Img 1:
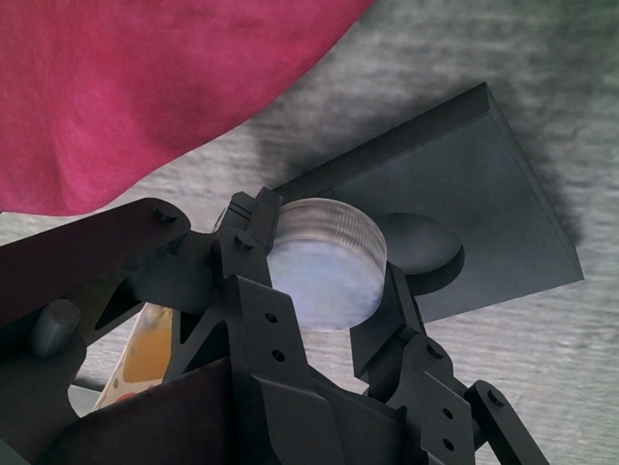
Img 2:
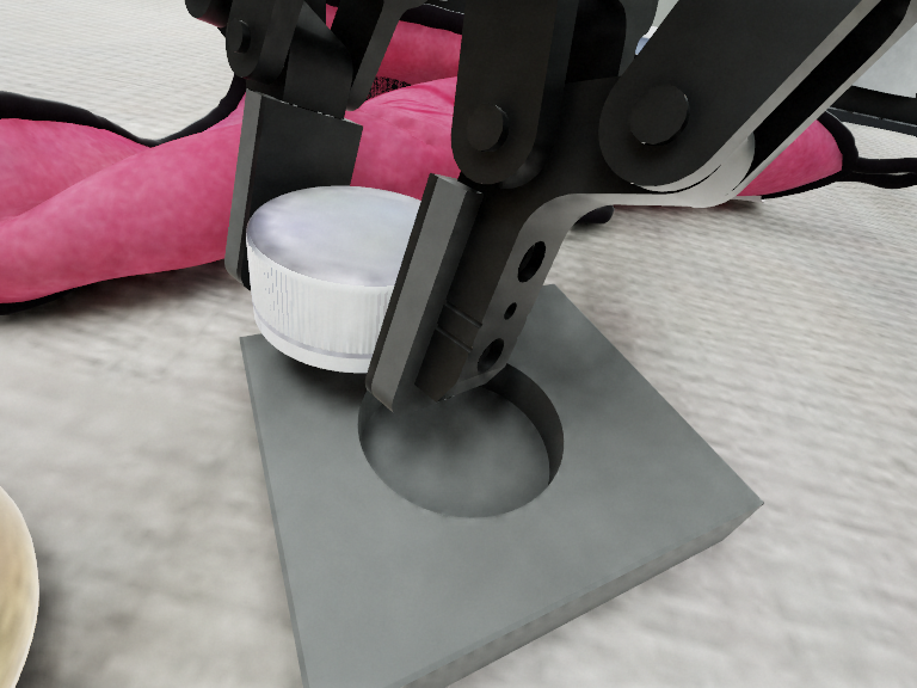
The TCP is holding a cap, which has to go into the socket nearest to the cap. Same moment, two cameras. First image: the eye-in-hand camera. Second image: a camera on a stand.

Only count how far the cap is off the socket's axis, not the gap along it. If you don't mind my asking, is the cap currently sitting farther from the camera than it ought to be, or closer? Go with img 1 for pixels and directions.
closer
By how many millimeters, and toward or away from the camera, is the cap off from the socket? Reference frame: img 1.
11.7 mm toward the camera.
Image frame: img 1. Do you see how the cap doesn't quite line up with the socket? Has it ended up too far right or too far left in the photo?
It's ended up too far left.
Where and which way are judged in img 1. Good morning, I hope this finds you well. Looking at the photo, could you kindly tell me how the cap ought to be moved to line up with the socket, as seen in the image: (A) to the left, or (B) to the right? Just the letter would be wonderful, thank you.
B
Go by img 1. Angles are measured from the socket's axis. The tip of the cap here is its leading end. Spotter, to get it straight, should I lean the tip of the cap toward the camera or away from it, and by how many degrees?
Toward the camera, 3°
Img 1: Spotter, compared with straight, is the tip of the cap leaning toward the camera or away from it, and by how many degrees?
Away from the camera, 3°
